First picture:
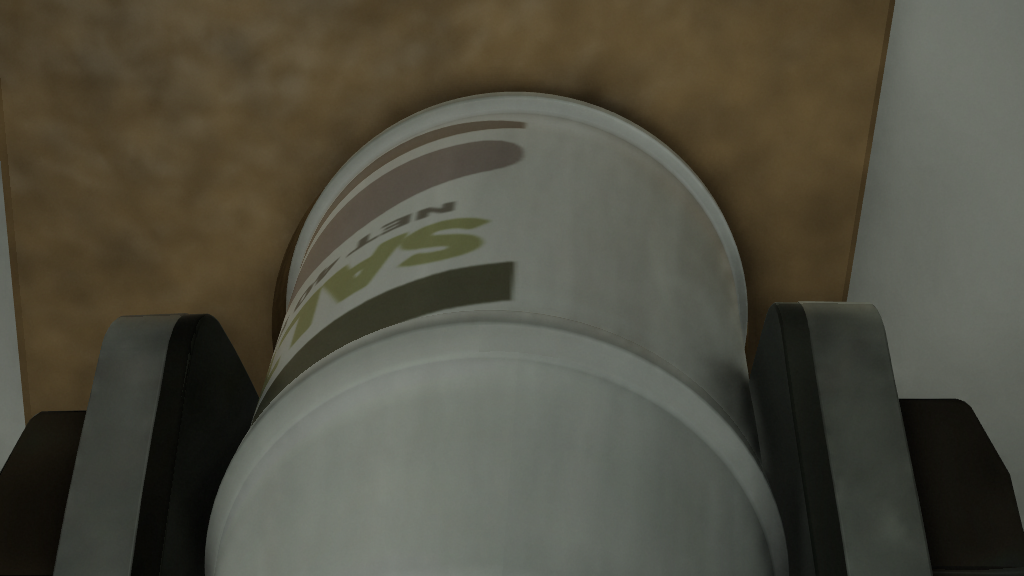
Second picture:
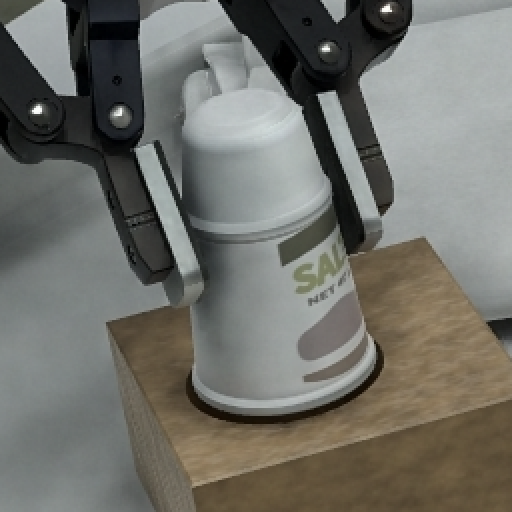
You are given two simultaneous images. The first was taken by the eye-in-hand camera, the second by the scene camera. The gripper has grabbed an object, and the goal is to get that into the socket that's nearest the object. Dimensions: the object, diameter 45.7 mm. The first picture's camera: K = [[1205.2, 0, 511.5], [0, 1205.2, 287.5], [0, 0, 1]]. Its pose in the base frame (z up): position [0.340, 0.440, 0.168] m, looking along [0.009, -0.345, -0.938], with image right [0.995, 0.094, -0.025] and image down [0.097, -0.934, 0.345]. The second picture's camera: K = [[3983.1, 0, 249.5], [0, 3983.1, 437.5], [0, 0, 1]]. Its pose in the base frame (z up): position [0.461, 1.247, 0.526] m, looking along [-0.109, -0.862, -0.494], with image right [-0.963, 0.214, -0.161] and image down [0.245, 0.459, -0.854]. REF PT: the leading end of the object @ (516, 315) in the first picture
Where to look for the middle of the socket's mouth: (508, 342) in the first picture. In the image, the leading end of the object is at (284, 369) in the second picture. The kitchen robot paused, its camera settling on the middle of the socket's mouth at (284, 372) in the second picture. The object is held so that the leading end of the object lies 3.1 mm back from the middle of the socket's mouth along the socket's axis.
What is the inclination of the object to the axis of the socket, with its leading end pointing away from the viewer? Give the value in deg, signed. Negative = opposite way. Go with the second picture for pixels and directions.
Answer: 0

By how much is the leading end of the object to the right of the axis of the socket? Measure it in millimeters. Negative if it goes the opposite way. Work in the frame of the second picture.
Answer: 0.2

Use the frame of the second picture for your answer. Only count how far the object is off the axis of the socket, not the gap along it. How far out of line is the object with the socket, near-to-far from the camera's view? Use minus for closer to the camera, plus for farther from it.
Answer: -4.4 mm

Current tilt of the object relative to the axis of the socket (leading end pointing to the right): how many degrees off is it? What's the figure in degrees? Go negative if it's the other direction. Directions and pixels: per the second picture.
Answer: 0

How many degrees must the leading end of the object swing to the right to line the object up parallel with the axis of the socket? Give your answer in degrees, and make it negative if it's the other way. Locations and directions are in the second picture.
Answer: 0

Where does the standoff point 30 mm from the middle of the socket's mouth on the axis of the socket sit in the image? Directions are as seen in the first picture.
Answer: (498, 486)

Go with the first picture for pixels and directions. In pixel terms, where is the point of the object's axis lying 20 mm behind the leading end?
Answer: (509, 401)

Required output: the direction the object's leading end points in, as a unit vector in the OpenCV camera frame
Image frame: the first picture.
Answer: [0.03, -0.35, 0.94]

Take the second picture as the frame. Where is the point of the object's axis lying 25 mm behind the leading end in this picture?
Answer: (269, 280)

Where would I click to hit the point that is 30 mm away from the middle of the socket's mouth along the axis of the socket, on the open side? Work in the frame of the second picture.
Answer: (265, 266)

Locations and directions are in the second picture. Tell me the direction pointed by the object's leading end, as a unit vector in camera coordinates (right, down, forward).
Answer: [0.16, 0.86, 0.49]

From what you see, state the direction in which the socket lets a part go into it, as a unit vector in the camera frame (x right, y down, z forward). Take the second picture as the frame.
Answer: [0.16, 0.85, 0.49]

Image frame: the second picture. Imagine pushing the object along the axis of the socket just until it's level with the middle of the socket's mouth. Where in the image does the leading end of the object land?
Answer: (286, 380)

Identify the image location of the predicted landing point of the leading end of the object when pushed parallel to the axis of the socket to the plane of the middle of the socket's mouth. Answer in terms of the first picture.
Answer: (516, 304)
